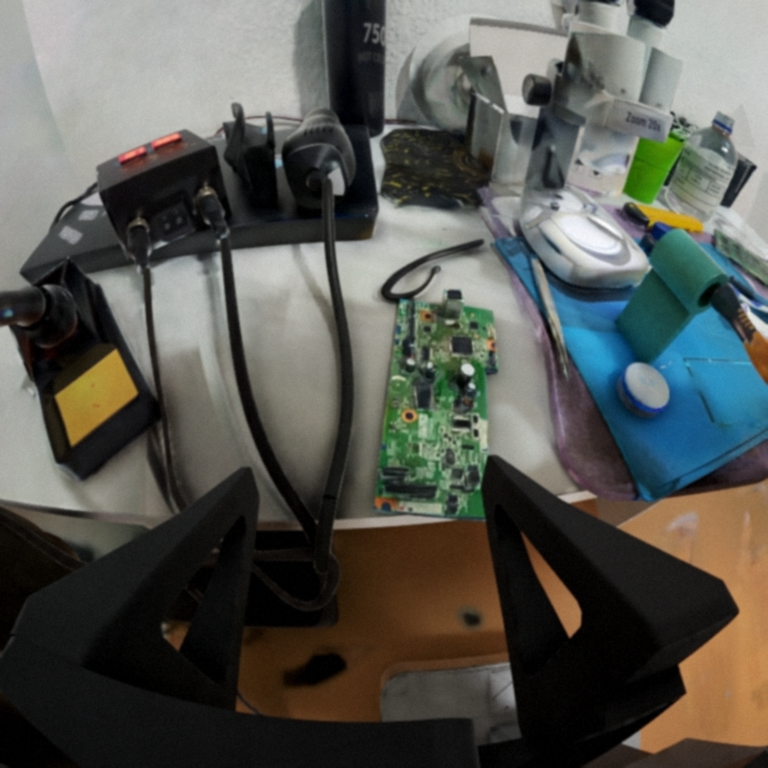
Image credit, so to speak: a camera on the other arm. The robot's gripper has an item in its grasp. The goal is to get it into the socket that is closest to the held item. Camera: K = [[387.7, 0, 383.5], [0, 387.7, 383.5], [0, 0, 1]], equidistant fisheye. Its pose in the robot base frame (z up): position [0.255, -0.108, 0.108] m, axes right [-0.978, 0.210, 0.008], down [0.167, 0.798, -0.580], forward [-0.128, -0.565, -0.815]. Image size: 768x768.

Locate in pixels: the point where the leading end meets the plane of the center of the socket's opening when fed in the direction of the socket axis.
[713, 286]

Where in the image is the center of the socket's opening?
[709, 295]

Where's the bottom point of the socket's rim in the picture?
[698, 306]

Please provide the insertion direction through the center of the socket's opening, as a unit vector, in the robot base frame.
[0.00, -1.00, 0.00]

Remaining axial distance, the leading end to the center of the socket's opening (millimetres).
4.6 mm

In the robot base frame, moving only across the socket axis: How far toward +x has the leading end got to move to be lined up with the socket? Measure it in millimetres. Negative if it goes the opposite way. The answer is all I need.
-2.2

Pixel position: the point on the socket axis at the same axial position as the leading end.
[714, 300]

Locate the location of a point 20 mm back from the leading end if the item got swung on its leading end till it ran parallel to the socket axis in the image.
[739, 317]

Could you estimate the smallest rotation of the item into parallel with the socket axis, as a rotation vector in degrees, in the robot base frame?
[2, 0, 2]

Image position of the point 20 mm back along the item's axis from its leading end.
[737, 318]

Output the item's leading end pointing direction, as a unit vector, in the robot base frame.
[-0.04, -1.00, 0.04]

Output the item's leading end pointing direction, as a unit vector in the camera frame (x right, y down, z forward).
[-0.17, -0.82, 0.54]

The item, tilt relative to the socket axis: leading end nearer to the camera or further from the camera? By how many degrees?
1° further

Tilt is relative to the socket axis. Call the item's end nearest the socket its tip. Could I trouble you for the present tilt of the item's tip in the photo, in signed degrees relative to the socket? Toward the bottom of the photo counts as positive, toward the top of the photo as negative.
-3°

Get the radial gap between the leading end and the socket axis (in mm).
7.4

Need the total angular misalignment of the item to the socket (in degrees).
3
